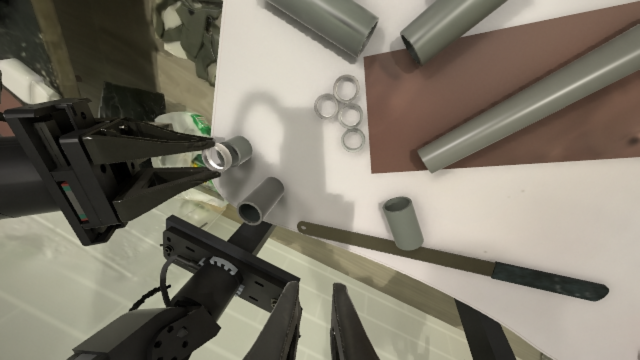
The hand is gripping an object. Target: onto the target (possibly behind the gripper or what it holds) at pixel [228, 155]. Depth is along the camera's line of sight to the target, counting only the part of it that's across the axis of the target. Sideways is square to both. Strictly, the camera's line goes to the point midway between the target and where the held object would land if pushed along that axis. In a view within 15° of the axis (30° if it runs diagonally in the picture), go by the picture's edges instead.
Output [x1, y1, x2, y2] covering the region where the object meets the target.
[170, 100, 270, 200]
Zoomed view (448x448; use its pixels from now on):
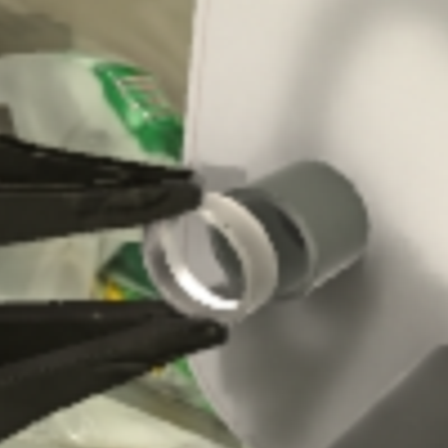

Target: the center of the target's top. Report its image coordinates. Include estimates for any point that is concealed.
(261, 246)

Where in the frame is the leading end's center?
(222, 252)

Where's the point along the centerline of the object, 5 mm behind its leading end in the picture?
(206, 261)

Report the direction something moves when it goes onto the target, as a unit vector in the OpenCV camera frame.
[0.25, -0.44, 0.86]

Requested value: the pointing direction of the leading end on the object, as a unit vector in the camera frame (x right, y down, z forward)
[0.27, -0.43, 0.86]

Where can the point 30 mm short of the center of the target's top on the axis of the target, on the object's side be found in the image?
(162, 302)

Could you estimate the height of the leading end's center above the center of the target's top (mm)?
6.2 mm

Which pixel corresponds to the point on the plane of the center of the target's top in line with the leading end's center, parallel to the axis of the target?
(241, 242)

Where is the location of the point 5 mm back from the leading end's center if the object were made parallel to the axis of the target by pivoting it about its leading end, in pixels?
(206, 261)

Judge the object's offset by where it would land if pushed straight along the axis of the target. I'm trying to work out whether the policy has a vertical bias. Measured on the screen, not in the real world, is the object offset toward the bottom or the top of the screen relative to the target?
Top

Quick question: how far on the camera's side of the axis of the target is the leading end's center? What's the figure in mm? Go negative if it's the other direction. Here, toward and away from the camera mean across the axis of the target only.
-4.0

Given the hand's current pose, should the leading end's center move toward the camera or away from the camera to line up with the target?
Toward
